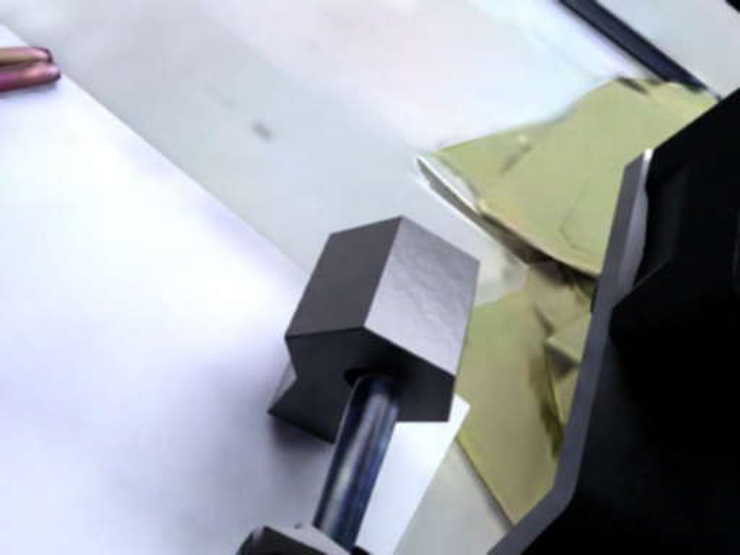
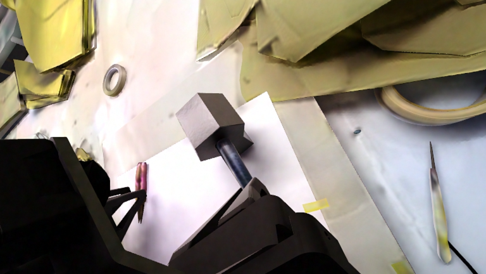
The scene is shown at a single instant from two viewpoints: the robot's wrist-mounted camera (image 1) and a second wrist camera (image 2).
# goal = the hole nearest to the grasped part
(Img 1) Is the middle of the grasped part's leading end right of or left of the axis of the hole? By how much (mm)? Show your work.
Leading end at [381, 383], hole at [368, 382]
Gap along the axis ≈ 1.3 mm
Pushed straight in, it lands at [382, 380]
Its miss has a component of 12.7 px right
Scale that way ≈ 3.13 px/mm
Offset = 12.7 / 3.13 = 4.1 mm
Answer: 4.1 mm right

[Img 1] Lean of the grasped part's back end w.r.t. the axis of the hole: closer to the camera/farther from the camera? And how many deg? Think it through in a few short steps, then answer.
If it were straight, the grasped part would be seen about 63° from end-on
It's seen about 63° from end-on
Its back end leans 63 - 63 = 0°
Answer: 0°

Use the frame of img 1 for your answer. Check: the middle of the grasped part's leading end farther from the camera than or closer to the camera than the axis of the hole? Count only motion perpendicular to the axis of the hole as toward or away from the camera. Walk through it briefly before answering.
Img 1: leading end at [381, 383], hole at [368, 382]
Img 2: leading end at [222, 141], hole at [222, 143]
Let g be the gap along the axis, d the offset away from img 1's camera, and s the offset to the right in img 1
s ≈ 4.0 mm
In img 1 it looks -0.7 mm out along the axis: 0.9 g + 0.44 d - 0.01 s = -0.7
In img 2 it looks 0.6 mm across the axis (right is positive): 0.62 d + 0.78 s = 0.6
Solving: g = 1.3 mm, d = -4.1 mm
Answer: closer
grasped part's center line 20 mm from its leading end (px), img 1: [362, 442]
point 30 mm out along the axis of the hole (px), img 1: [339, 471]
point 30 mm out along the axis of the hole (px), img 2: [237, 167]
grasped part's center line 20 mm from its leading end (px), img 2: [232, 158]
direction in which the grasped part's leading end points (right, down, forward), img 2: [-0.52, -0.76, 0.38]
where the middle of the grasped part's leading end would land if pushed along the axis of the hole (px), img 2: [221, 141]

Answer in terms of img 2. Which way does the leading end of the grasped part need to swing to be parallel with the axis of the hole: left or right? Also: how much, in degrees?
1° left

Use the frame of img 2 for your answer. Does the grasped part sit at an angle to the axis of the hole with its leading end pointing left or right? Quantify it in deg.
1° right

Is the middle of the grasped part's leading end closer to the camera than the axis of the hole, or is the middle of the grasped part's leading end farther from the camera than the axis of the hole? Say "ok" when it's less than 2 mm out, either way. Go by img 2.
closer

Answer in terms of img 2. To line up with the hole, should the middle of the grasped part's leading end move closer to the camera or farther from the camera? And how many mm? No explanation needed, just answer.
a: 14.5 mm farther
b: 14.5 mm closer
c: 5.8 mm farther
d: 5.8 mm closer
c
